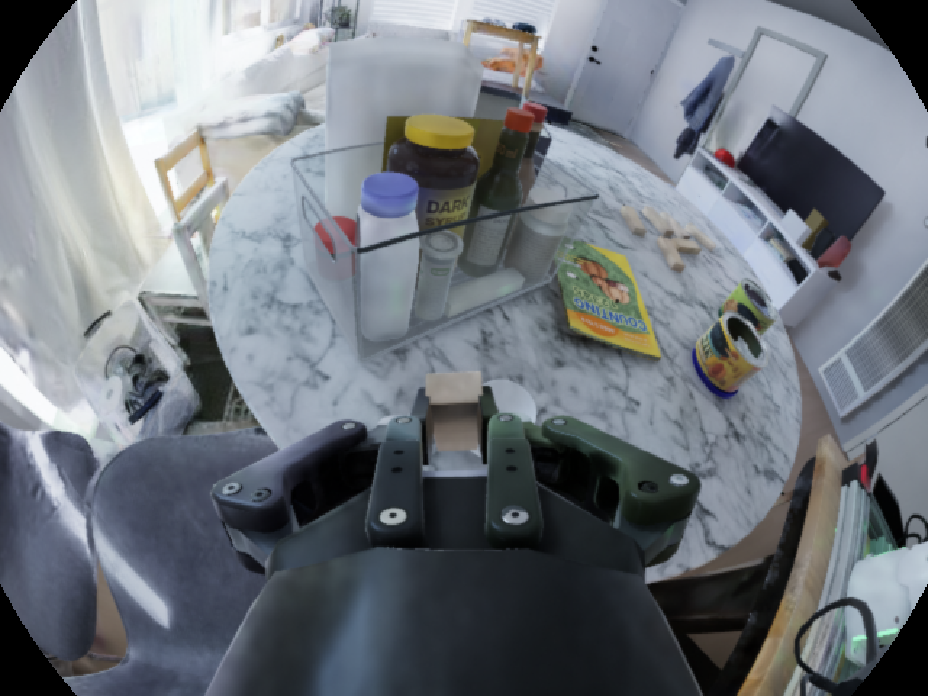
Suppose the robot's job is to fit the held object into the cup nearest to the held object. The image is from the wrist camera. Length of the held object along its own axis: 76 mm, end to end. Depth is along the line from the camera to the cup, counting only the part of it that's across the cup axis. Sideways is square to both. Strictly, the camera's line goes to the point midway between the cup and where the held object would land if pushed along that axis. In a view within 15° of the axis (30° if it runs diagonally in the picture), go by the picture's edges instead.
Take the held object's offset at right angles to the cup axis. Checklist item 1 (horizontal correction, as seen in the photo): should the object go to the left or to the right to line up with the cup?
Right

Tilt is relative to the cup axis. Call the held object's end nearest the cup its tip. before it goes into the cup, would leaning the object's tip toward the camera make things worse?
no

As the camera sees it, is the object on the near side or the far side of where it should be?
the near side

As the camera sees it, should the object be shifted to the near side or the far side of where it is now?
the far side

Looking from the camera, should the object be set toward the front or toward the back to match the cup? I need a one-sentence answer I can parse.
It should be set toward the back.

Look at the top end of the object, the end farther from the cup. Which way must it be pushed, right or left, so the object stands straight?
Right

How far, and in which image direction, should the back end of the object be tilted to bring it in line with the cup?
8° to the right

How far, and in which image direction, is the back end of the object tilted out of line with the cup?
8° to the left
